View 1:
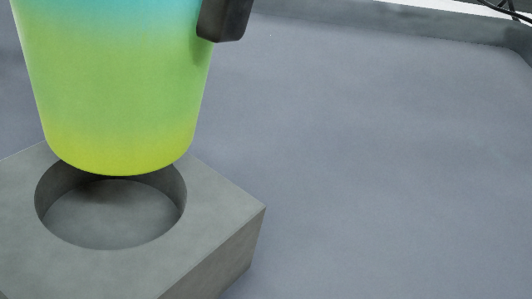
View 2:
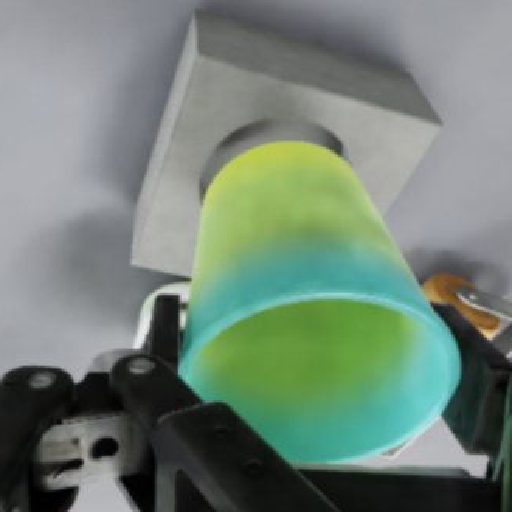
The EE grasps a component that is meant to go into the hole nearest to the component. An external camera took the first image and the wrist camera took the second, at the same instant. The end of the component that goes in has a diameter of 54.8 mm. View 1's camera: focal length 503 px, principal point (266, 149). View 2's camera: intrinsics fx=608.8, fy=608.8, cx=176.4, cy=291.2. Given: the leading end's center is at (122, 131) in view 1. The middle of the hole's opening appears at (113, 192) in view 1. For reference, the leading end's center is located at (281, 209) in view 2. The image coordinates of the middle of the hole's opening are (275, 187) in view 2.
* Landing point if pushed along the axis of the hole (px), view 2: (273, 169)
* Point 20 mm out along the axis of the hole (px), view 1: (113, 152)
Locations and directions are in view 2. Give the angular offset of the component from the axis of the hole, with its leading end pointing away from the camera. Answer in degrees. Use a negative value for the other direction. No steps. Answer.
+1
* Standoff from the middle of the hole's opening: 23.9 mm
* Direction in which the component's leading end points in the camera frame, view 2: [0.03, -0.68, 0.73]
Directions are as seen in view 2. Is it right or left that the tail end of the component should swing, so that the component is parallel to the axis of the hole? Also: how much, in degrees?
1° right
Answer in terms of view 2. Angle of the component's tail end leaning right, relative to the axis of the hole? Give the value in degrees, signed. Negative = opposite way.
-1
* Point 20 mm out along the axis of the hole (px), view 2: (281, 220)
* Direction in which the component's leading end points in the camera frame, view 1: [-0.17, 0.77, 0.62]
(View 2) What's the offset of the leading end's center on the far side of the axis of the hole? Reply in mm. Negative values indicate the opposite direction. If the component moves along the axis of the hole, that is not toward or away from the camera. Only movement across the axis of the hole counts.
-7.7
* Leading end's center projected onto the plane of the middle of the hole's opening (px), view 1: (121, 178)
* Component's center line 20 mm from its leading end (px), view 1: (121, 84)
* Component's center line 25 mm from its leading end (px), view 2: (289, 257)
